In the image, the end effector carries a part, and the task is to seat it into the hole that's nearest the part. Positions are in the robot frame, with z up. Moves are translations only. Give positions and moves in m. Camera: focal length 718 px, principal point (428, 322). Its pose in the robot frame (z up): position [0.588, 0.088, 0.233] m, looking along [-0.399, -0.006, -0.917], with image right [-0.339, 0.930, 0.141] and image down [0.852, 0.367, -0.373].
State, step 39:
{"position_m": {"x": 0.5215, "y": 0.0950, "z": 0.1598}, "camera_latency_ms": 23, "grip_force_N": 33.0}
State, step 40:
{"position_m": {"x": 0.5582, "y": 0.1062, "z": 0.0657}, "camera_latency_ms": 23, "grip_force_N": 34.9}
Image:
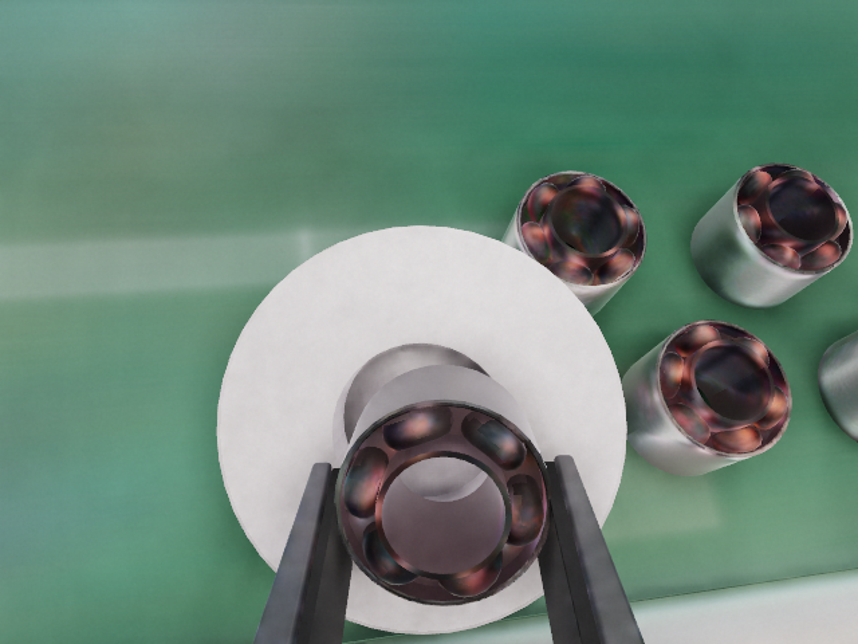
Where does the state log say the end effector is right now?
{"x": 0.5582, "y": 0.1062, "z": 0.0657}

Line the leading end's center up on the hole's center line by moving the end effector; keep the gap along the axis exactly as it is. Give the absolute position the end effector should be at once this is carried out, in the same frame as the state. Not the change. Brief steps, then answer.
Now at {"x": 0.5582, "y": 0.1062, "z": 0.0657}
Move by {"x": -0.0015, "y": -0.0068, "z": 0.0007}
x: 0.5582 - 0.0015 = 0.5567
y: 0.1062 - 0.0068 = 0.0994
z: 0.0657 + 0.0007 = 0.0664
So: {"x": 0.5567, "y": 0.0994, "z": 0.0664}
